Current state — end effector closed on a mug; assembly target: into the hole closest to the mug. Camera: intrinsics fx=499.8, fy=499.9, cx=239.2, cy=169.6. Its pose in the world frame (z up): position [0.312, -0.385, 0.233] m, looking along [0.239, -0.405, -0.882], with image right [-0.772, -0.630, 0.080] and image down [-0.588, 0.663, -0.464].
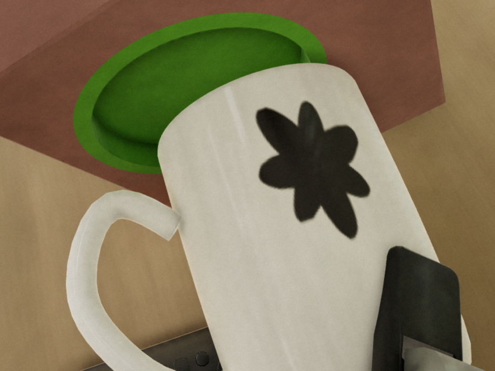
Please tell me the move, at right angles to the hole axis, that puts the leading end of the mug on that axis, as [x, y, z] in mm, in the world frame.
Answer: [9.3, 13.8, 7.4]
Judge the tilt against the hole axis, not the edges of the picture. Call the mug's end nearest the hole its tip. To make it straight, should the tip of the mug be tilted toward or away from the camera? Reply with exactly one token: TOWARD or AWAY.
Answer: AWAY
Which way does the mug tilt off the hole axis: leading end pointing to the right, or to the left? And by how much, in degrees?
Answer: 1° left
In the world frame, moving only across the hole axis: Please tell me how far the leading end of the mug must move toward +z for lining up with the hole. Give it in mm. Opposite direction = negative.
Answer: 7.4
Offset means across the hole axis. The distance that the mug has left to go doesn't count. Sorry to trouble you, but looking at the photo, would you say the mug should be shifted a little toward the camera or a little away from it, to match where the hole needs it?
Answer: toward
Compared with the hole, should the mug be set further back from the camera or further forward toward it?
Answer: Further forward
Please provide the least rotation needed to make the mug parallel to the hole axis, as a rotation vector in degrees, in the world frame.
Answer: [2, 4, -2]
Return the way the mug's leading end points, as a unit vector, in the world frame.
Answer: [0.84, -0.53, 0.07]
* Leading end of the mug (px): (257, 125)
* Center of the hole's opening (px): (206, 109)
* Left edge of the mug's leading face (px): (160, 160)
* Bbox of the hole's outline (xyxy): [92, 27, 312, 166]
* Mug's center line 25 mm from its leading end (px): (282, 191)
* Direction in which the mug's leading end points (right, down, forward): [-0.31, -0.88, 0.35]
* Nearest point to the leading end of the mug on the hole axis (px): (211, 123)
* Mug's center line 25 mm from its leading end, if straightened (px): (281, 189)
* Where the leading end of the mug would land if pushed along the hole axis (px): (252, 111)
